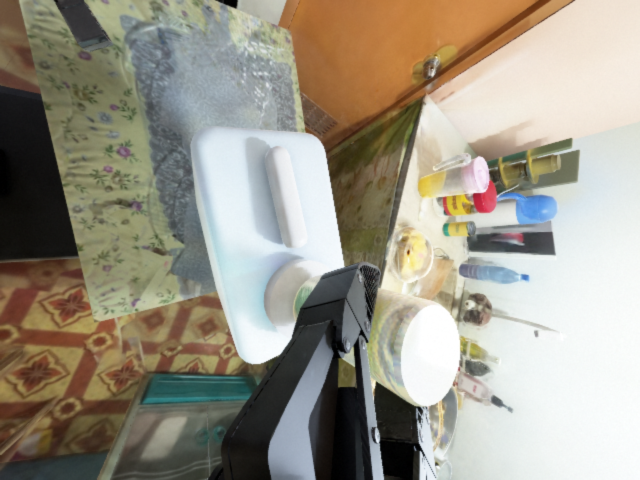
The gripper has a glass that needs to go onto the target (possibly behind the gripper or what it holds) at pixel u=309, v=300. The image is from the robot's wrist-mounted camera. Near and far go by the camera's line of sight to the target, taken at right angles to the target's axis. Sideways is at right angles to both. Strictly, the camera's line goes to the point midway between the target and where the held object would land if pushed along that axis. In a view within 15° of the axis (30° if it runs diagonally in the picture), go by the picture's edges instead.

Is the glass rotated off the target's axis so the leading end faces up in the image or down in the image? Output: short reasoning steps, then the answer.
Leading end at (321, 305)
50 mm back along its center line: (348, 317)
If it were straight, that would be at (350, 321)
The difference has a component of 2.4 px up in the image
At about 1.16 px/mm, that's 2.4 / 1.16 = 2.1 mm
Its back end leans asin(2.1 / 50) = 2° that way, so its leading end points down in the image
Final answer: Down

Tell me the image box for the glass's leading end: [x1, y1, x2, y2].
[293, 275, 346, 337]

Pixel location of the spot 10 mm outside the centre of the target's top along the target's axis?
(313, 302)

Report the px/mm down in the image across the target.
0.9

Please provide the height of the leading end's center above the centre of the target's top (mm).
25.7 mm

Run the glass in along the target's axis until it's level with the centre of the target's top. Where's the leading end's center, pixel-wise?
(310, 299)
